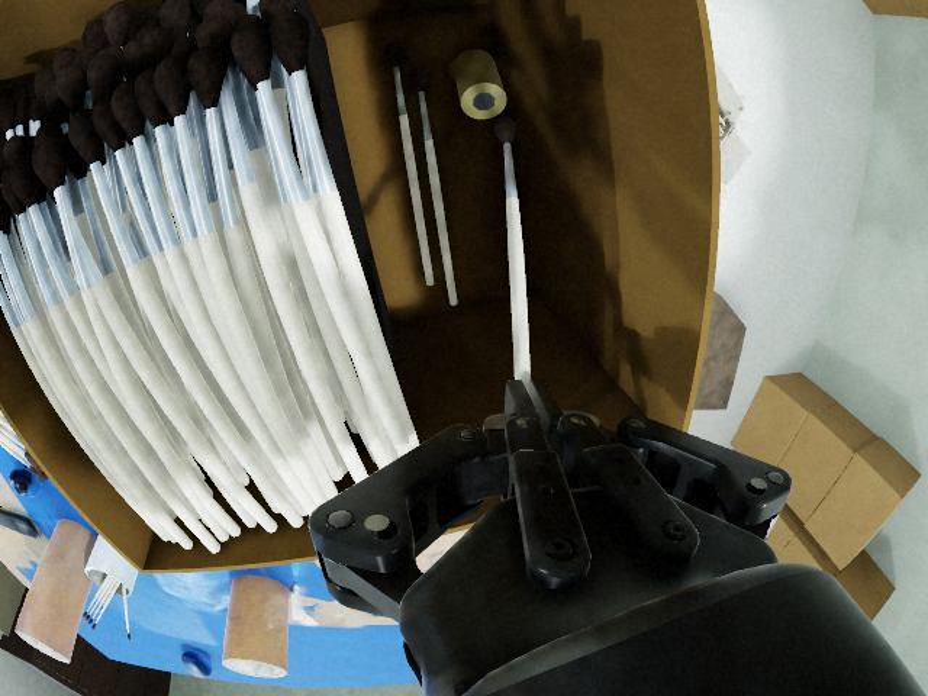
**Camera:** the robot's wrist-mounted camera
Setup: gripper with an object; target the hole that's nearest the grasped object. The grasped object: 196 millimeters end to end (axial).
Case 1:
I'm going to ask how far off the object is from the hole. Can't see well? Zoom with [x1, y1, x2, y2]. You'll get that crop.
[430, 40, 580, 190]
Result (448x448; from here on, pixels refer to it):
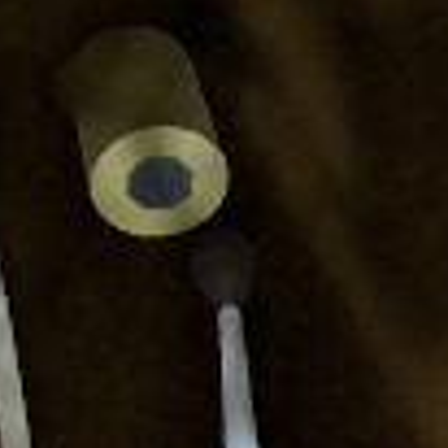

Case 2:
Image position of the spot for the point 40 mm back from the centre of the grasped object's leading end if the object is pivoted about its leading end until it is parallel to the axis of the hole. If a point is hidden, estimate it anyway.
(261, 371)

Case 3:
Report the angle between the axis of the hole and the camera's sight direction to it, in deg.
34°

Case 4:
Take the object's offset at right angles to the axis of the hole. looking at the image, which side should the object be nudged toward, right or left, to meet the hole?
left

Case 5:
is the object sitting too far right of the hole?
yes

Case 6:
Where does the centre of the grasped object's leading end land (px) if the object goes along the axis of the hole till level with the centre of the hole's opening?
(202, 175)

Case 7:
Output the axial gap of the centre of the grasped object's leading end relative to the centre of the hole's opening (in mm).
23.8 mm

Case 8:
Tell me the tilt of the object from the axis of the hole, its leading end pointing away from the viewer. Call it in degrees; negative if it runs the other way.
-8

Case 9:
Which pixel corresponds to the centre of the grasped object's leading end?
(222, 238)

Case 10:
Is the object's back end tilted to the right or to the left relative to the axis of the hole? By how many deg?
Left, 7°

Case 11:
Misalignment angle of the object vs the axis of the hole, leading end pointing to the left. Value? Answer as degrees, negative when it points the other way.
-7

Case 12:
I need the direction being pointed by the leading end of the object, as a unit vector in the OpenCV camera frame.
[-0.01, -0.97, 0.22]

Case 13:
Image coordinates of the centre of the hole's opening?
(159, 183)

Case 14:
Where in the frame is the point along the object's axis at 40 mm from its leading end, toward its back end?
(236, 396)
